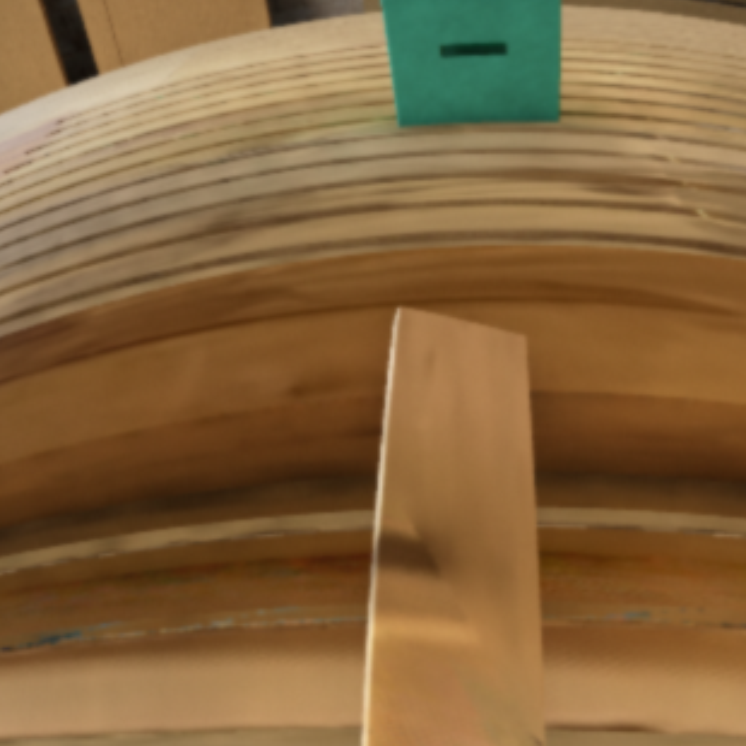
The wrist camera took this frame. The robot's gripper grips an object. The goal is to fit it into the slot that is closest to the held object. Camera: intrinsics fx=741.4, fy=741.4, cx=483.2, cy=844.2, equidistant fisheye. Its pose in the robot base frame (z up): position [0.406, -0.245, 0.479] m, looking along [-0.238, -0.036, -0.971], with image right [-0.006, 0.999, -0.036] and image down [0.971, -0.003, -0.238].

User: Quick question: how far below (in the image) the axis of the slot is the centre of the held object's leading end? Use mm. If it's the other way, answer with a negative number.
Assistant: 0.4
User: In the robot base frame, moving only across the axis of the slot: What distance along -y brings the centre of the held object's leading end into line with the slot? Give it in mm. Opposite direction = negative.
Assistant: 0.9
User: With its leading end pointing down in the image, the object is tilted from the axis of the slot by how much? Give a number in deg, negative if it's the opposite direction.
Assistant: -3
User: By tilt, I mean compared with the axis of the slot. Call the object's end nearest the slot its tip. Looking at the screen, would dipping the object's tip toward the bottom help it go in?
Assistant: Yes
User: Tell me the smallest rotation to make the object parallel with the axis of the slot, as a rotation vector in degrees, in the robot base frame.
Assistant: [0, -3, -1]
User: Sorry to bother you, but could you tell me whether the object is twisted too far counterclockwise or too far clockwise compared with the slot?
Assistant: Clockwise
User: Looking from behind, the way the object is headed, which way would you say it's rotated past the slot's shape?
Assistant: Clockwise.
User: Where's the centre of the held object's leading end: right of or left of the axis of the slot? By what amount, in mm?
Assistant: Right, 1.0 mm
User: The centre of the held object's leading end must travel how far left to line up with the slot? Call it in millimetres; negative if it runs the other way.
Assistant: 1.0
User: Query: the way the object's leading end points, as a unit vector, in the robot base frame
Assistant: [-1.00, -0.01, 0.05]
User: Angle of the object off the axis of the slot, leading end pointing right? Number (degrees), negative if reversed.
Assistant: -1
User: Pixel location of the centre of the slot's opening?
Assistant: (473, 49)
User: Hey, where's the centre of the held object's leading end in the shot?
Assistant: (460, 327)
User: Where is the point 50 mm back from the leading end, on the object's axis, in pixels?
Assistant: (457, 487)
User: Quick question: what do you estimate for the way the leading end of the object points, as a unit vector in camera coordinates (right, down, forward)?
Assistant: [-0.01, -0.98, 0.19]
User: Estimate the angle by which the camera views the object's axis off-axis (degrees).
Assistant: 39 deg
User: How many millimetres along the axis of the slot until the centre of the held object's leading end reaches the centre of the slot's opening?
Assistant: Unclear when looking along the axis: about 225 to 268 mm. A side view would settle it.
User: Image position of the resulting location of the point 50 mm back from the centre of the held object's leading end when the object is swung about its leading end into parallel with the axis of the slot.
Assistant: (453, 479)
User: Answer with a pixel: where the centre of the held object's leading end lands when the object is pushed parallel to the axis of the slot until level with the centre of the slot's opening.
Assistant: (475, 50)
